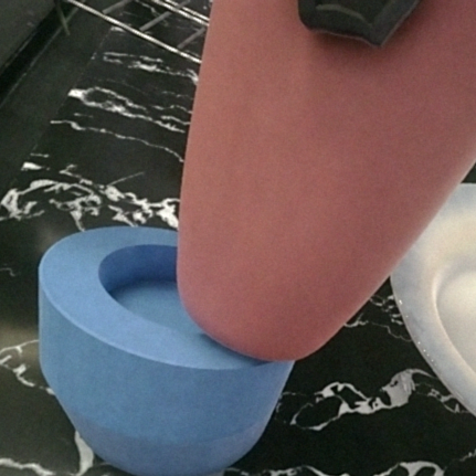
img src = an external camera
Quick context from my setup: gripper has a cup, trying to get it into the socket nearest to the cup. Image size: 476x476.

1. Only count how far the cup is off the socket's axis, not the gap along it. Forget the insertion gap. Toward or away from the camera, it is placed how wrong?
Too much toward the camera

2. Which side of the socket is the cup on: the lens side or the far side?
the lens side

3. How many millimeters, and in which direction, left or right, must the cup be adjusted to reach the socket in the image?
24 mm, left

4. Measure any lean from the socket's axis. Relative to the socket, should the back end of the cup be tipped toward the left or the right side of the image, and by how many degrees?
Toward the left side, 4.6 degrees
